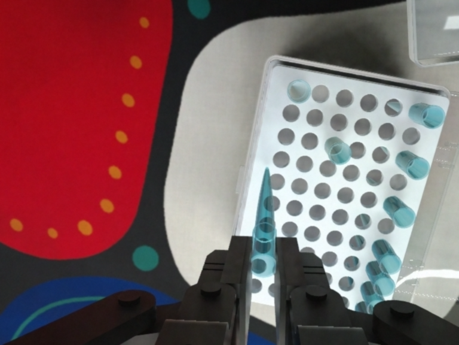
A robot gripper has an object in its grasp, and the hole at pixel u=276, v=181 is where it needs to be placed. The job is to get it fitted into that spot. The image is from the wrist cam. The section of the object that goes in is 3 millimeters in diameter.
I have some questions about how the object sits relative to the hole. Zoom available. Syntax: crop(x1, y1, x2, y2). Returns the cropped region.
crop(230, 120, 330, 220)
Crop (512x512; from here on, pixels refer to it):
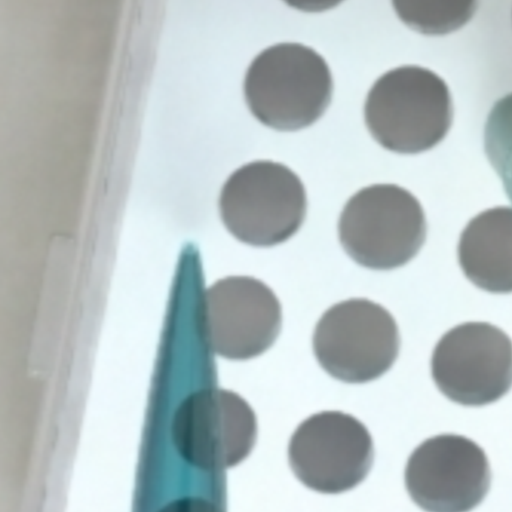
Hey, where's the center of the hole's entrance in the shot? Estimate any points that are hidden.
(238, 317)
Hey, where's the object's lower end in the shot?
(189, 246)
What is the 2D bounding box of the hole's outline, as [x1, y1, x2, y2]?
[196, 276, 281, 358]
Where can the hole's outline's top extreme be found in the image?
(239, 275)
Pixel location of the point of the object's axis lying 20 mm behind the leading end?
(185, 354)
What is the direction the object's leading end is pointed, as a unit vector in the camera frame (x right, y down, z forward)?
[0.09, -0.44, 0.90]
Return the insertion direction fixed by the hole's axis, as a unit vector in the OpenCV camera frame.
[0.07, -0.23, 0.97]
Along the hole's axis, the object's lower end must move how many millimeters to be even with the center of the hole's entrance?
Unclear from nearly end-on: roughly 0 to 19 mm. A side view would help.
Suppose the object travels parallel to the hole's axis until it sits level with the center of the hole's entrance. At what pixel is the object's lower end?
(189, 240)
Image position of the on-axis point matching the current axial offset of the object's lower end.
(239, 324)
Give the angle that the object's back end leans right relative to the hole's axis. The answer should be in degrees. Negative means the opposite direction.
-0.9
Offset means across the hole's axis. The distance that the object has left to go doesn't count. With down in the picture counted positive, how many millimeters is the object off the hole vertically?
-6.9 mm
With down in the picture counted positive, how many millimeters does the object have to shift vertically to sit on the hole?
6.9 mm
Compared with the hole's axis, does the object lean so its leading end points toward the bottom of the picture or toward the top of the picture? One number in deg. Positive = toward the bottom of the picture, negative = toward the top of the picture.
-12.5
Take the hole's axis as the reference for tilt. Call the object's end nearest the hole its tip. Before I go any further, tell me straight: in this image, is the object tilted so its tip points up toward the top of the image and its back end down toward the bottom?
Yes
